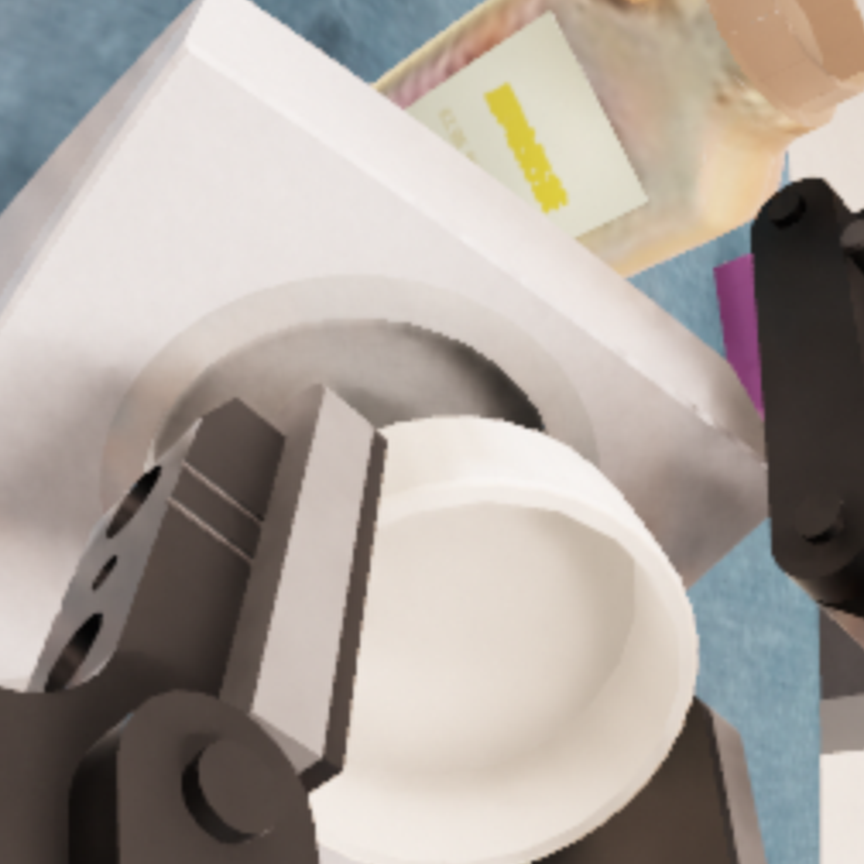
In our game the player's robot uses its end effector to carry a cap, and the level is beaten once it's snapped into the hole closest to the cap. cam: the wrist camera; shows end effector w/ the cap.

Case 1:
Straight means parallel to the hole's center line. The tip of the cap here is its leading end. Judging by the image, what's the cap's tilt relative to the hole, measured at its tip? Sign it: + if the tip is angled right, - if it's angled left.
-4°
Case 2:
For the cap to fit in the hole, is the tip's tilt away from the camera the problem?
Yes
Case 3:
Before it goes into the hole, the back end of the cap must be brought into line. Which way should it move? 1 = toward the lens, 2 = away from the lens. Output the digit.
2
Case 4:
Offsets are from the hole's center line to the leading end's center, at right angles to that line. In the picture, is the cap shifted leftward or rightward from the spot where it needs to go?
It's shifted rightward.
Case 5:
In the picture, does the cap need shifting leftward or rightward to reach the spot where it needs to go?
It needs shifting leftward.
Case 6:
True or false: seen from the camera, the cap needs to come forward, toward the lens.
True
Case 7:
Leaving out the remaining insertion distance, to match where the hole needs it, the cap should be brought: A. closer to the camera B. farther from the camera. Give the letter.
A
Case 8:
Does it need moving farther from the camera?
No.
